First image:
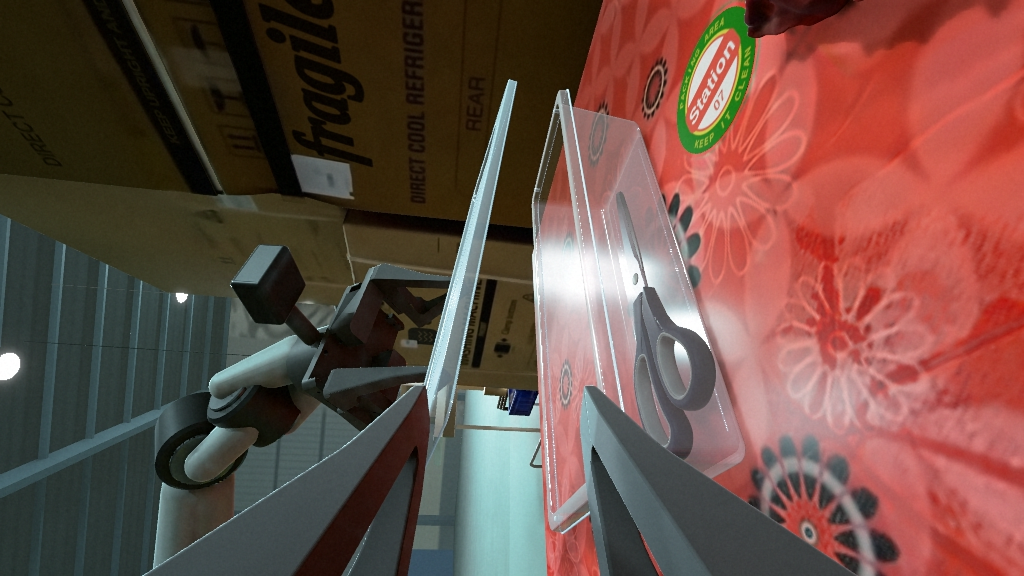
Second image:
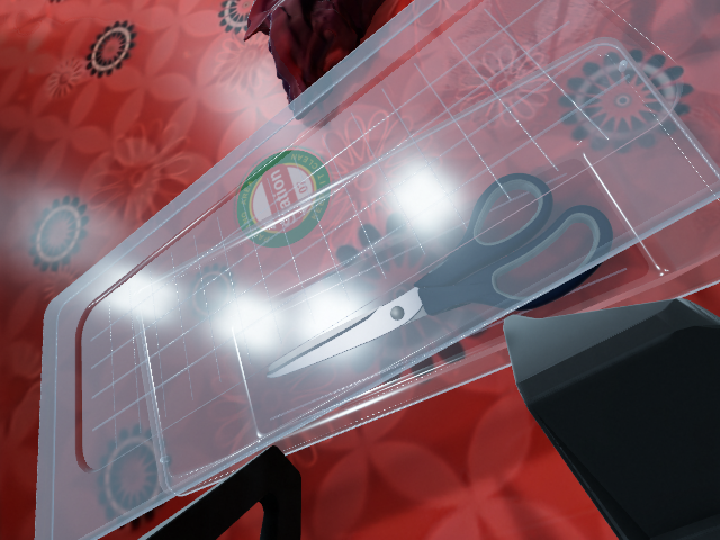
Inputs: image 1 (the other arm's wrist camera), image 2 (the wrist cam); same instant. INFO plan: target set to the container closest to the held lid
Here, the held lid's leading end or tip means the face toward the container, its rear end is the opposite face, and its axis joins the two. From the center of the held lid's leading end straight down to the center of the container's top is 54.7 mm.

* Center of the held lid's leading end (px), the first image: (472, 253)
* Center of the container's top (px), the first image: (554, 276)
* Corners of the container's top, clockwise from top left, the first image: (559, 84), (617, 476), (548, 534), (531, 201)
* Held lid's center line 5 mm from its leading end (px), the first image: (464, 251)
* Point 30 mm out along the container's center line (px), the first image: (509, 272)
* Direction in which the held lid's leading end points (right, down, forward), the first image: [0.95, 0.27, 0.16]
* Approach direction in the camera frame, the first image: [0.99, 0.09, 0.12]
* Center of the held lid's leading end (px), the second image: (297, 248)
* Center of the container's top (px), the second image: (375, 276)
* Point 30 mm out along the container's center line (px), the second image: (352, 259)
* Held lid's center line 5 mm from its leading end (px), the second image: (288, 242)
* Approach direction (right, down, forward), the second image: [0.35, 0.25, 0.90]
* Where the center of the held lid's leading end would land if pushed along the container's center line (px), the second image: (352, 281)
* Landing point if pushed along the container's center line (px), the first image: (554, 261)

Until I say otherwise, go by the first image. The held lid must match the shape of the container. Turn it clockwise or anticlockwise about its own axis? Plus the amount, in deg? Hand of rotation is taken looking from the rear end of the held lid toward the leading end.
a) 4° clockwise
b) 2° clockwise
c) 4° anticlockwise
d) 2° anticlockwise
a

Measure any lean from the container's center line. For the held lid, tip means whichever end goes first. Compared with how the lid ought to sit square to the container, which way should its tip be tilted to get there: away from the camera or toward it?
Toward it

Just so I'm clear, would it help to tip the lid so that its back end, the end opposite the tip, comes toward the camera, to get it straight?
No

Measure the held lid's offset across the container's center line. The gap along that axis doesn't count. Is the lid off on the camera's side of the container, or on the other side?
the other side

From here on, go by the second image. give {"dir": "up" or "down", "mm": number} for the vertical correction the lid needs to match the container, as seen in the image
{"dir": "up", "mm": 1.6}

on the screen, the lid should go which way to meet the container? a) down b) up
b

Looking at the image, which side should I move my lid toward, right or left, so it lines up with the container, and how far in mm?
Right, 11.6 mm

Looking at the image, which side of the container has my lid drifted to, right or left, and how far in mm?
Left, 11.6 mm
